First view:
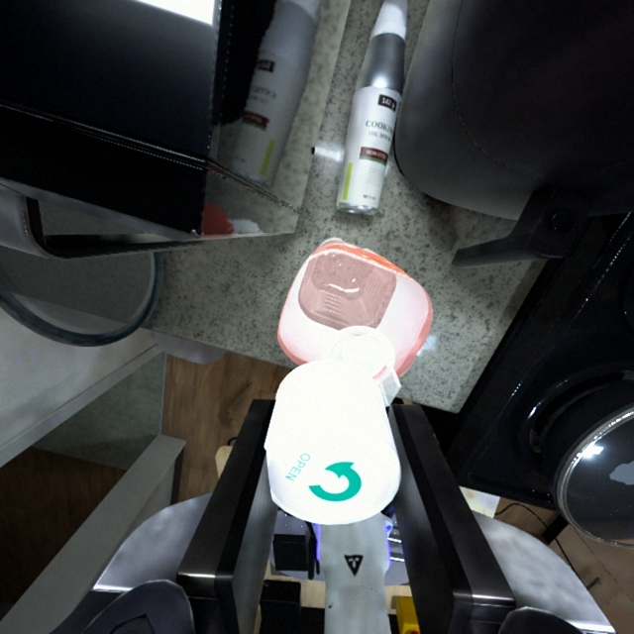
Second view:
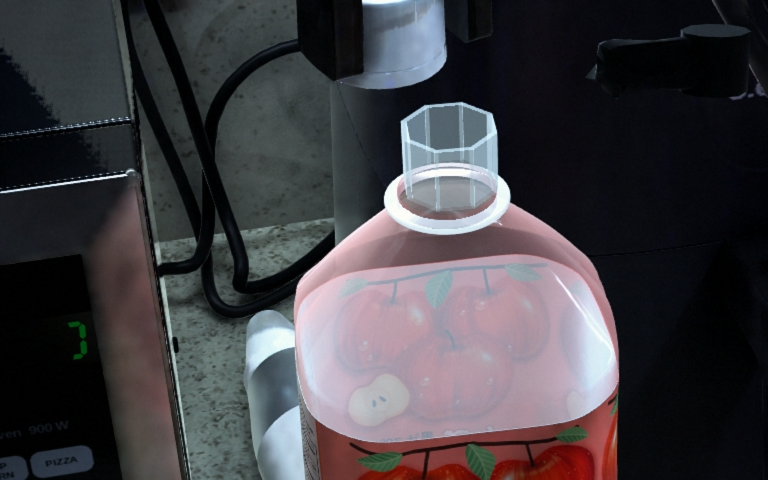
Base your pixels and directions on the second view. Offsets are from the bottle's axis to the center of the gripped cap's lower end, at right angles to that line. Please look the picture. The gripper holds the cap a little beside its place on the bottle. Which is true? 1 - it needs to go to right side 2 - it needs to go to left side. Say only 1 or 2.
1
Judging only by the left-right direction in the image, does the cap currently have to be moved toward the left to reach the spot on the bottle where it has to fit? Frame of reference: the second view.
No
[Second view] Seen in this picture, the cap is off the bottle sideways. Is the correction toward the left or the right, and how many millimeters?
Toward the right, 15.5 mm
